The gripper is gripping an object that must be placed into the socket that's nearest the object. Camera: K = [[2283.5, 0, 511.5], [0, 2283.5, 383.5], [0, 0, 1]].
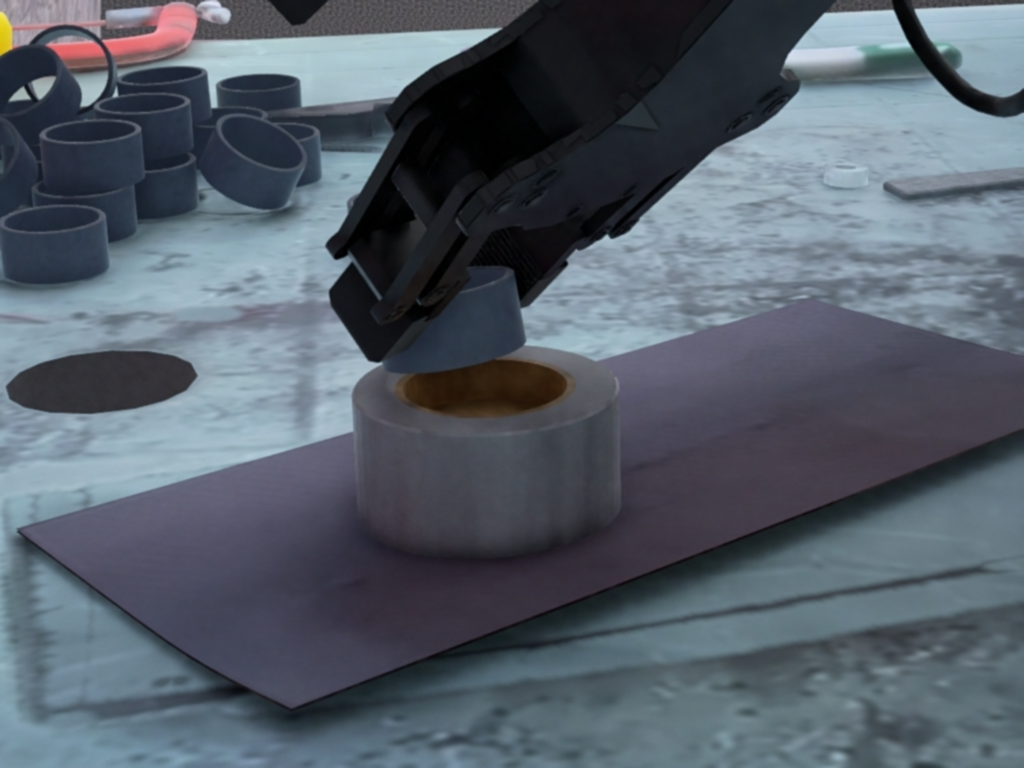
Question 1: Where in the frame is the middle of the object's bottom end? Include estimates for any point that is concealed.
(454, 353)
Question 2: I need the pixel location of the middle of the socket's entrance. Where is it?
(485, 386)
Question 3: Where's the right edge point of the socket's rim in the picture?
(567, 383)
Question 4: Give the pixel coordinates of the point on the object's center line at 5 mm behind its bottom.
(449, 329)
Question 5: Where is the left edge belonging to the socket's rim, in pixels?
(403, 389)
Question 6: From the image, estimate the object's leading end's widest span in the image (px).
146
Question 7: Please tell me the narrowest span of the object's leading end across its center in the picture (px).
30
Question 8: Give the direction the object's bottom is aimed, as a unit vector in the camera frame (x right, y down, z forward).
[0.18, 0.96, 0.22]
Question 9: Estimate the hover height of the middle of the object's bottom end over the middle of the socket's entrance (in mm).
5.1
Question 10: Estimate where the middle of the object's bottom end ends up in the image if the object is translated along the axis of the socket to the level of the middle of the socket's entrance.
(455, 376)
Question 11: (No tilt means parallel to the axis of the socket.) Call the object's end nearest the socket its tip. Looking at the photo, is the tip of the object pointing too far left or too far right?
It's pointing too far right.
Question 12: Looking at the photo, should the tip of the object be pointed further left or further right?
It should be pointed further left.
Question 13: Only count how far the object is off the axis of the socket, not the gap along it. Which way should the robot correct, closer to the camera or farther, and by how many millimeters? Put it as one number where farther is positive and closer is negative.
-6.3 mm
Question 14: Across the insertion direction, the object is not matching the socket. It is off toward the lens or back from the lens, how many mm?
Back from the lens, 6.3 mm.
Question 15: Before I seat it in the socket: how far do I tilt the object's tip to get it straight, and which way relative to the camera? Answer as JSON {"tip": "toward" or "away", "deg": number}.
{"tip": "away", "deg": 7}
